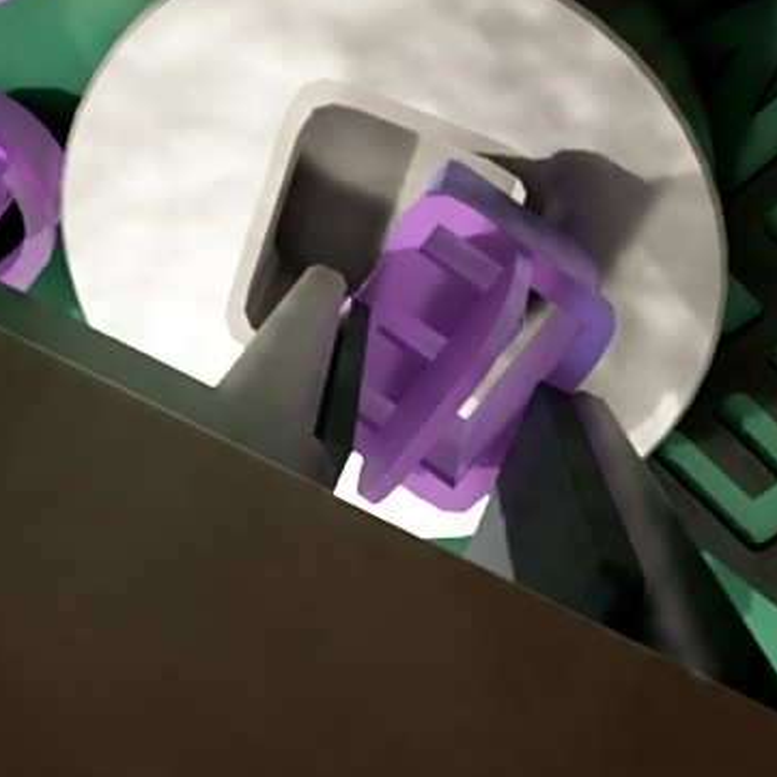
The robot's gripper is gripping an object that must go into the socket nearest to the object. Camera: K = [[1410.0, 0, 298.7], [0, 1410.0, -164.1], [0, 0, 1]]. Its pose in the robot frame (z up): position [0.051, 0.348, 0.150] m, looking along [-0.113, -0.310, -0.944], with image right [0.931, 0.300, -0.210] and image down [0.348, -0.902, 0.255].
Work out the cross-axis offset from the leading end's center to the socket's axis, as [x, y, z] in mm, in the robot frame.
[-8.8, -1.5, 0.0]

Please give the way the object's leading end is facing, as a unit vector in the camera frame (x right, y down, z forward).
[0.21, -0.18, 0.96]

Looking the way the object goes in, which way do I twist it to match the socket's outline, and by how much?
Counterclockwise, 14°

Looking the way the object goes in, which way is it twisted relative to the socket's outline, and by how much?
Clockwise, 14°

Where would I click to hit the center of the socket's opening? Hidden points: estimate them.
(376, 255)

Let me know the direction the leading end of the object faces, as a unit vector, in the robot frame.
[0.03, -0.07, -1.00]

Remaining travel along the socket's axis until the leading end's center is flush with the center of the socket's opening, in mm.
3.5 mm

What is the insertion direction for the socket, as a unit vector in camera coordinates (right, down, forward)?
[0.21, -0.25, 0.94]

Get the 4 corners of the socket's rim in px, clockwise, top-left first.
(313, 91), (537, 179), (438, 413), (229, 325)

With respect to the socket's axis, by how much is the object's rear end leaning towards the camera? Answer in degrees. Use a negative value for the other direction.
4

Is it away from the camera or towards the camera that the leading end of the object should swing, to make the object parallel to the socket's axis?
Towards

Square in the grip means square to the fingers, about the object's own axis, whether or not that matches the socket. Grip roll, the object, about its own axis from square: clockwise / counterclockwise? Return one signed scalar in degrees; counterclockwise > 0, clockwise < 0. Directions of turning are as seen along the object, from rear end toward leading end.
-11

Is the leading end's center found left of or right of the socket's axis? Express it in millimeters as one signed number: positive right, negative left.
8.9

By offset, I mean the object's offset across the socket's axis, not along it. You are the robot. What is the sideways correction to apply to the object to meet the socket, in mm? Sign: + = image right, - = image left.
-8.9 mm

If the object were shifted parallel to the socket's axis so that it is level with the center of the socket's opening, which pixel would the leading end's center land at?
(462, 276)

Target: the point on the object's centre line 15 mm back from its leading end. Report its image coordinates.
(441, 379)

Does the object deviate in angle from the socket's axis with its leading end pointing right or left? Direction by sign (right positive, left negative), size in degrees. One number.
1

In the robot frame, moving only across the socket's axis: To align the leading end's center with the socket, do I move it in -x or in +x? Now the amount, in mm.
8.8 mm -x
